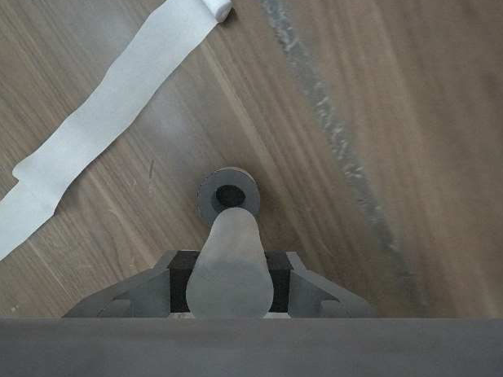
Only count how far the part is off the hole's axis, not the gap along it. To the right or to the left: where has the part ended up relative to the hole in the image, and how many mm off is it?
To the right, 9.7 mm
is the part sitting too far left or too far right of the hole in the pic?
too far right
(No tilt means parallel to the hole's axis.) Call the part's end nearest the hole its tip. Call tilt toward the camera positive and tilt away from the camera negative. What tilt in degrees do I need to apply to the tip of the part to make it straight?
+3°
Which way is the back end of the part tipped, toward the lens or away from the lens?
Toward the lens
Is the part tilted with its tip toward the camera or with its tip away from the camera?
It's tilted 3° with its tip away from the camera.
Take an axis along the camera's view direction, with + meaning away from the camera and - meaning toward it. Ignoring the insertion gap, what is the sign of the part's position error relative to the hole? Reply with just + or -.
+
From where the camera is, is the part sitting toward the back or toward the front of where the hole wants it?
back
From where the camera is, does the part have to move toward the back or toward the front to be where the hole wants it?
front
